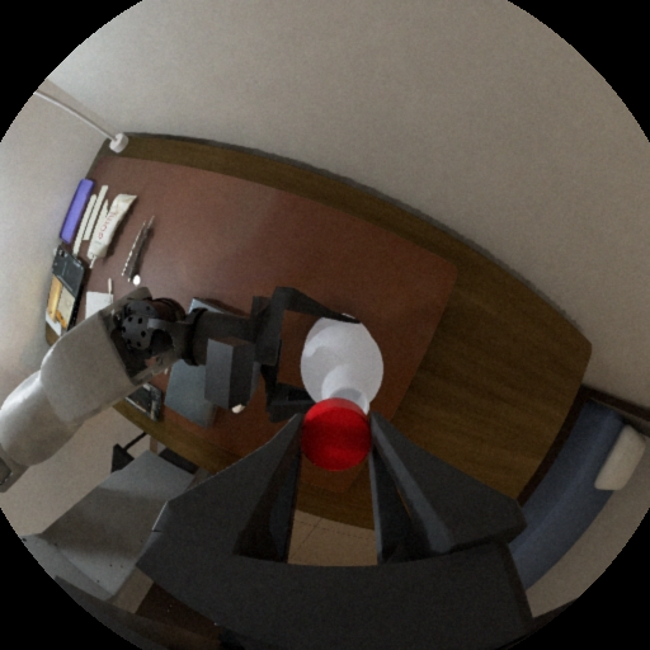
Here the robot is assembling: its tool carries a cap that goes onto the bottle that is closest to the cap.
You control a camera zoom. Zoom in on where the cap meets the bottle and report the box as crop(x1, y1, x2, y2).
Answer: crop(250, 350, 380, 480)
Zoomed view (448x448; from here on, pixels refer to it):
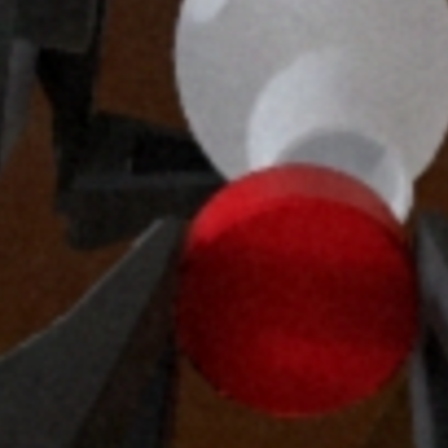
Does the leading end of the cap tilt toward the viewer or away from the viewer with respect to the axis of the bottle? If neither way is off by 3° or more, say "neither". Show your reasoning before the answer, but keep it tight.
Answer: Leading end at (296, 269)
10 mm back along its center line: (298, 298)
If it were straight, that would be at (297, 305)
The difference has a component of 7.2 px toward the viewer
At about 6.65 px/mm, that's 7.2 / 6.65 = 1.1 mm
Its back end leans asin(1.1 / 10) = 6° that way, so its leading end points away from the viewer
=> Away
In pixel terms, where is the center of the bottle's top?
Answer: (339, 194)
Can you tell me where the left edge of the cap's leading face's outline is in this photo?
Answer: (184, 278)
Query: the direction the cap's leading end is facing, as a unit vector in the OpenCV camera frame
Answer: [0.02, 0.03, 1.00]
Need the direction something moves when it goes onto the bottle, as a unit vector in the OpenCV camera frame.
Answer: [0.02, -0.08, 1.00]
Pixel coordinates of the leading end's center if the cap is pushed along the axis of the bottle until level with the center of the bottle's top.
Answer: (294, 195)
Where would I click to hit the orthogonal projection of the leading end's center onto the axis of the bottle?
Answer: (350, 267)
